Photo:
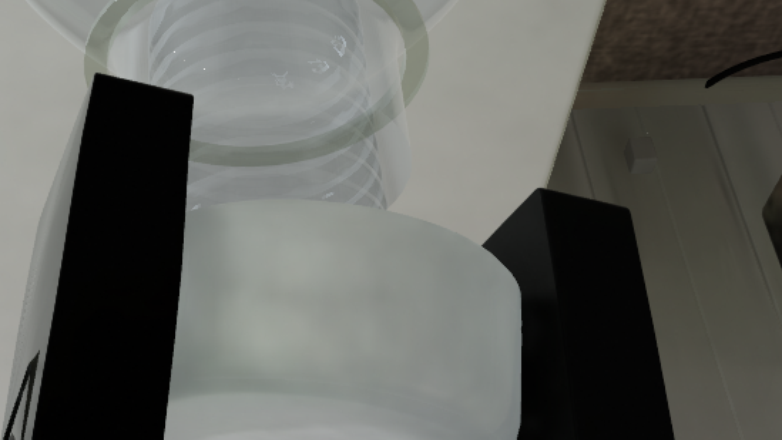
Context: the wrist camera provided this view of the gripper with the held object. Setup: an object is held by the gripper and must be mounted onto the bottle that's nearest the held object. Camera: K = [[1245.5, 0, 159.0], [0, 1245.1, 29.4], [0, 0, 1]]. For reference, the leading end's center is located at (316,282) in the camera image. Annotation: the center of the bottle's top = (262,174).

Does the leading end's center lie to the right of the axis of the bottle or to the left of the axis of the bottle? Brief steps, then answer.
Leading end at (316,282), bottle at (262,174)
Gap along the axis ≈ 8.0 mm
Pushed straight on, it lands at (308,189)
Its miss has a component of 44.0 px to the right
Scale that way ≈ 13.19 px/mm
Offset = 44.0 / 13.19 = 3.3 mm
Answer: Right

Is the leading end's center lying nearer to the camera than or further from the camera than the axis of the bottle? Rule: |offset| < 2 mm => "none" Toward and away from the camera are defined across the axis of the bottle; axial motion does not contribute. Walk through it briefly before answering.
Leading end at (316,282), bottle at (262,174)
Gap along the axis ≈ 8.0 mm
Pushed straight on, it lands at (308,189)
Its miss has a component of 18.0 px further from the camera
Scale that way ≈ 7.29 px/mm
Offset = 18.0 / 7.29 = 2.5 mm
Answer: Further

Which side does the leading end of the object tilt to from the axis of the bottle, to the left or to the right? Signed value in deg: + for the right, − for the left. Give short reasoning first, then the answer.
Leading end at (316,282)
10 mm back along its center line: (308,421)
If it were straight, that would be at (329,415)
The difference has a component of 21.3 px to the left
At about 14.84 px/mm, that's 21.3 / 14.84 = 1.4 mm
Its rear end leans asin(1.4 / 10) = 8° that way, so its leading end points to the right
Answer: 8

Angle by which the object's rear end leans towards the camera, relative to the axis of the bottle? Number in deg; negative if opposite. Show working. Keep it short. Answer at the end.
If it were straight, the object would be seen about 61° from end-on
It's seen about 68° from end-on
Its rear end leans 68 - 61 = 7° further from the camera, so its leading end points nearer to the camera
Answer: -7

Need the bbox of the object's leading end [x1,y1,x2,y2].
[123, 195, 520, 350]

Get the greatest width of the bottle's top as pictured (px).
298

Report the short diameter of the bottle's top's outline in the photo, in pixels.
167

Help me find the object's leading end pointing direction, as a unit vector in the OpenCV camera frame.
[0.13, -0.83, 0.54]

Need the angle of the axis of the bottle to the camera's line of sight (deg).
56
